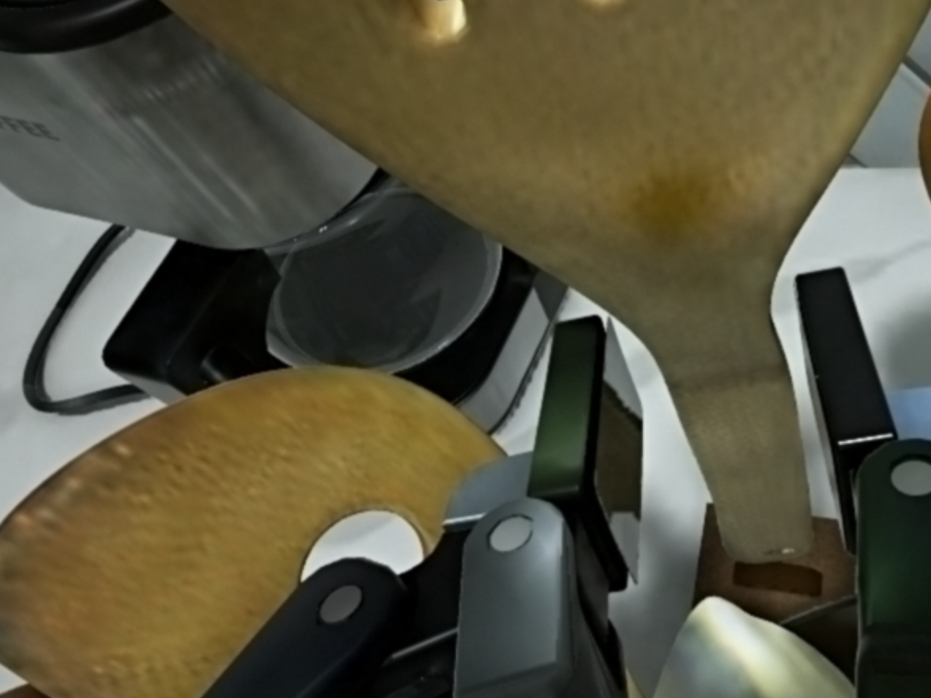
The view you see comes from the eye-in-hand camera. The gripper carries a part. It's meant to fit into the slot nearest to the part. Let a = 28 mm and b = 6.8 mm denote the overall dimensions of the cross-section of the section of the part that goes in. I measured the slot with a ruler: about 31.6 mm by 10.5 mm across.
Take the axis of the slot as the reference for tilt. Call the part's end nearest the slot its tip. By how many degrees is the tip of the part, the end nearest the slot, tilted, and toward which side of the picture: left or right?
5° to the right
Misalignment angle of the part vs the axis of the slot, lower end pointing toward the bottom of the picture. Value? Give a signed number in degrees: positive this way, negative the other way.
-5
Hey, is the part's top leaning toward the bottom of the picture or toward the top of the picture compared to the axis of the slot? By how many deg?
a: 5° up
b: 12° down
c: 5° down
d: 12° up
c
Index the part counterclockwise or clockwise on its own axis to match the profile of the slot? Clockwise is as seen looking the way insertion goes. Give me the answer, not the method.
Clockwise
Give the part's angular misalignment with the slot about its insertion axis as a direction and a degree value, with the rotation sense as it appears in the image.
anticlockwise 14 deg
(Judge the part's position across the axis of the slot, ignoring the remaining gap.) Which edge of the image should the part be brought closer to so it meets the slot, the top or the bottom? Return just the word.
bottom
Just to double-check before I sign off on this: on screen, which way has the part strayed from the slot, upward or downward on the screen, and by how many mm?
Upward, 4.5 mm
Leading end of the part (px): [774, 553]
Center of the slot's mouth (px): [777, 576]
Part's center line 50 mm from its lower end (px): [763, 521]
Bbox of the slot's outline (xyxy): [732, 559, 822, 596]
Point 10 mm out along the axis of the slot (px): [778, 569]
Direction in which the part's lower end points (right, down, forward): [0.20, 0.40, 0.90]
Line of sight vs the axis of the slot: 14°
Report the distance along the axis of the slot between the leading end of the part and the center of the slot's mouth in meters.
Unclear when looking along the axis: probably 0.0100 to 0.0410 m. A look from the side would settle it.
